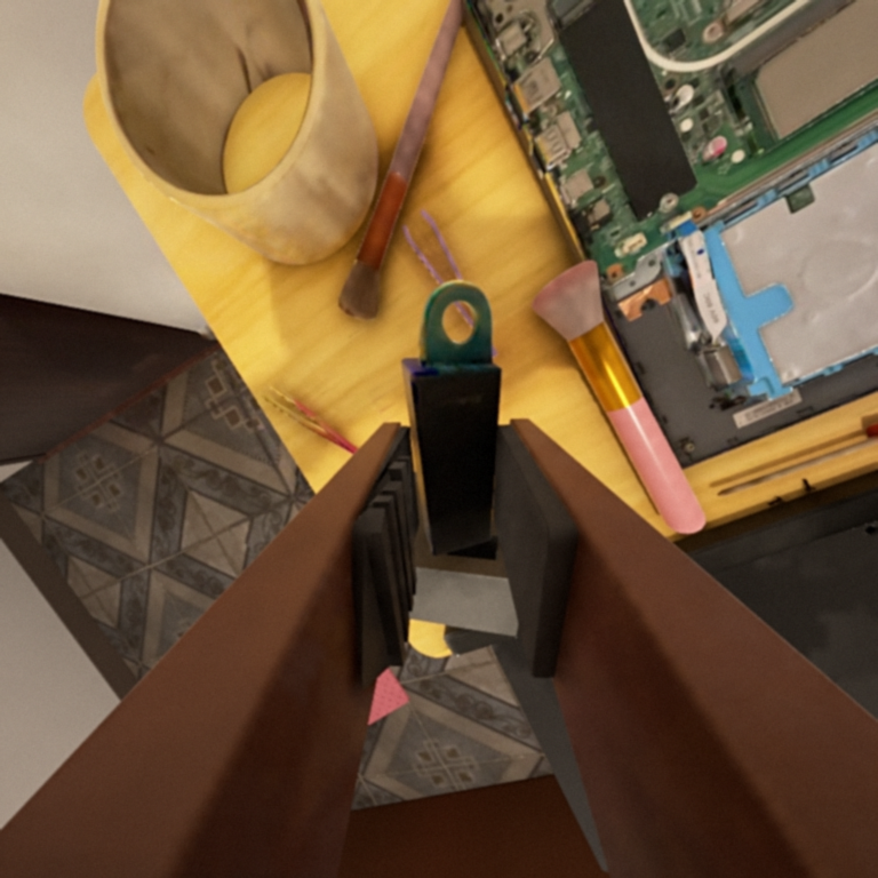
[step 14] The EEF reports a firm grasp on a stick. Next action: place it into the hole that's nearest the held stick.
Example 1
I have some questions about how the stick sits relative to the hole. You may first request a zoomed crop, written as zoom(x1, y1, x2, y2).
zoom(230, 310, 620, 700)
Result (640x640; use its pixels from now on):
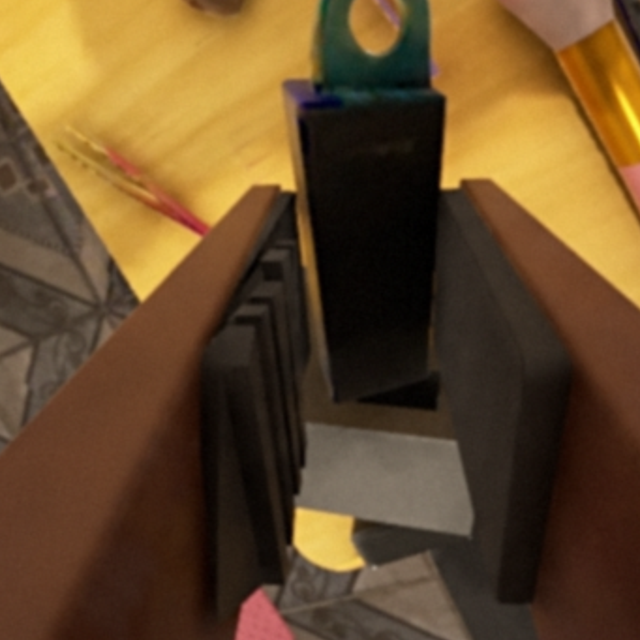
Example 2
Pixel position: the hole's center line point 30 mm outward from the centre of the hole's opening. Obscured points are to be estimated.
(395, 277)
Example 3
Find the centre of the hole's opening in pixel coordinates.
(394, 385)
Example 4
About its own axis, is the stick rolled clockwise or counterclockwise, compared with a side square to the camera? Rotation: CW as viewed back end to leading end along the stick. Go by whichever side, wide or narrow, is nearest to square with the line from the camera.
Counterclockwise
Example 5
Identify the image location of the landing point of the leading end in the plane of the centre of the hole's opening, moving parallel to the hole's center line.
(375, 412)
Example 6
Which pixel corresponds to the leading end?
(374, 373)
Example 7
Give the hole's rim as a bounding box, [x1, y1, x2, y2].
[346, 362, 440, 412]
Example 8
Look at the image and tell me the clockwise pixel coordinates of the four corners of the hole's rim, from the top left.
(353, 362), (440, 370), (440, 412), (346, 401)
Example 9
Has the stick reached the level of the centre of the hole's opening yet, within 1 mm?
No
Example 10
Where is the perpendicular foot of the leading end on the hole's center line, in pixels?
(394, 346)
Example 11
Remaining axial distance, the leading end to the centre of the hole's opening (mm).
12.2 mm
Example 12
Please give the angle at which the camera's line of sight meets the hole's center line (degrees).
36
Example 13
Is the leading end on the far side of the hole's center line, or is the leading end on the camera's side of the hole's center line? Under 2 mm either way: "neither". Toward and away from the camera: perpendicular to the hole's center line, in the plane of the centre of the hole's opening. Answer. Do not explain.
Camera's side
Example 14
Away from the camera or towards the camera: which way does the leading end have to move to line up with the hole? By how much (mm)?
6.3 mm away
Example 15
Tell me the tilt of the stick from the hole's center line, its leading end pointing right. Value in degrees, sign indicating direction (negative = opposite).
0
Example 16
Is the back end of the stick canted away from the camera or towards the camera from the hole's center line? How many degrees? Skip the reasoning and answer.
0°
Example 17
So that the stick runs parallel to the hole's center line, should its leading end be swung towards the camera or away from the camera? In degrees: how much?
0°
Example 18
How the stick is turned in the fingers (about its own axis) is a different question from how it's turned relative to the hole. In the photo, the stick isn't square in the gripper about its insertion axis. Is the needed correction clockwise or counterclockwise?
Clockwise
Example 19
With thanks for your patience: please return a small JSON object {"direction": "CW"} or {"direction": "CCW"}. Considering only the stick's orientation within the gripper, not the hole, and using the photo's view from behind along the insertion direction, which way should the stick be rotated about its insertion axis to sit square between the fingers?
{"direction": "CW"}
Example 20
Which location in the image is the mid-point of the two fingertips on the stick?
(371, 270)
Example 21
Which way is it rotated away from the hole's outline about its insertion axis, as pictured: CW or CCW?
CCW
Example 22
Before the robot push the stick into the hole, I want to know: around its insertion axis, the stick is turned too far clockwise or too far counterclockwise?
Too far counterclockwise
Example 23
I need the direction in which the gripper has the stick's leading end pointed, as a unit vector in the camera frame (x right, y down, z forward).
[0.05, 0.83, 0.55]
